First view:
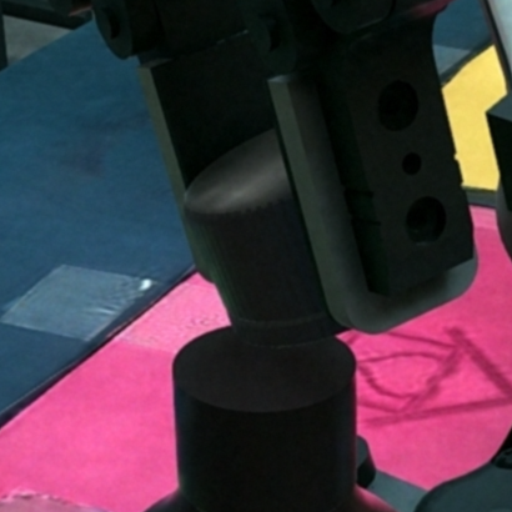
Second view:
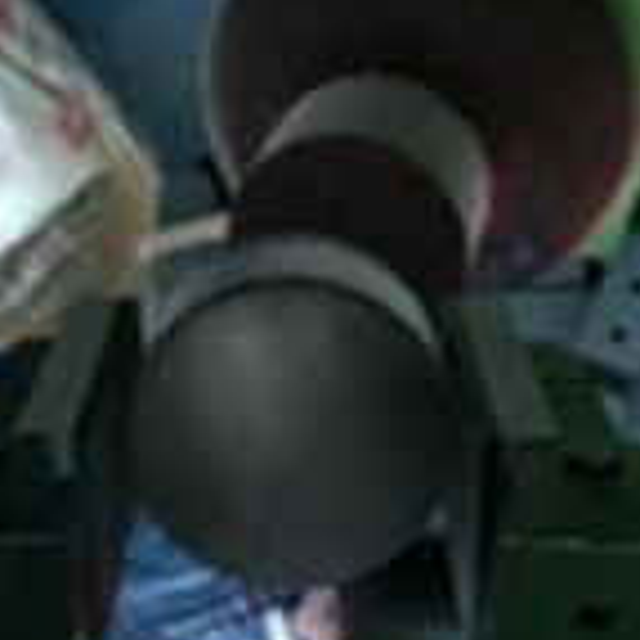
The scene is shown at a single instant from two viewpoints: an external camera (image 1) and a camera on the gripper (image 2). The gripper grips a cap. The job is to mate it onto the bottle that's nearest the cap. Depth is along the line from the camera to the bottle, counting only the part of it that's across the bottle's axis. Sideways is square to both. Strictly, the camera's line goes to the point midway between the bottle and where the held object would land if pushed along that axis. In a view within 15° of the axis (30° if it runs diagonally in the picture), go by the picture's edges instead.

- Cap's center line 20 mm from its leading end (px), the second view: [290, 434]
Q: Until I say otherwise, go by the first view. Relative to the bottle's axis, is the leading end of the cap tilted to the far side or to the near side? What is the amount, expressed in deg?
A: Near side, 4 deg
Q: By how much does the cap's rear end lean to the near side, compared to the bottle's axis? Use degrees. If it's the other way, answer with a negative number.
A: -4
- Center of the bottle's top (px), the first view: [264, 364]
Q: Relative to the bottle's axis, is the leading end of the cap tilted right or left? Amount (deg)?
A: Right, 20 deg
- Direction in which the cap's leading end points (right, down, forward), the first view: [0.40, 0.84, 0.36]
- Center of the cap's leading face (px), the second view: [291, 378]
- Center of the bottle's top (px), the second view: [345, 250]
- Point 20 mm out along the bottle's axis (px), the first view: [259, 244]
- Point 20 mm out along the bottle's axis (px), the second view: [302, 336]
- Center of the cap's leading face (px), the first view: [338, 292]
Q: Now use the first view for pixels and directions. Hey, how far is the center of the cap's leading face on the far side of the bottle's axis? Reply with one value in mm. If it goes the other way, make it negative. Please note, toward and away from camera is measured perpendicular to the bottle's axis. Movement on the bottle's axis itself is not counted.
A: 3
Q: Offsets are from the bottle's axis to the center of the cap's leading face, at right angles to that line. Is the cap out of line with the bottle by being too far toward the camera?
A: No
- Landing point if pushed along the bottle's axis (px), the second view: [313, 333]
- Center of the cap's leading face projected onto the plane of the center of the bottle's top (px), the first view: [339, 353]
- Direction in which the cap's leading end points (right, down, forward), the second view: [-0.02, -0.06, 1.00]
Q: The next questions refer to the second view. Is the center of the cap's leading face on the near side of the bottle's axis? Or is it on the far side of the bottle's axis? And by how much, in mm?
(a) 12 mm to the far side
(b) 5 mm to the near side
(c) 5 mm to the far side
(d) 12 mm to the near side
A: a
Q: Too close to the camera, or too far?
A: Too far.
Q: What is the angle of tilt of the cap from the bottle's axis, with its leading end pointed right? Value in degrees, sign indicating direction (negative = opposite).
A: -7
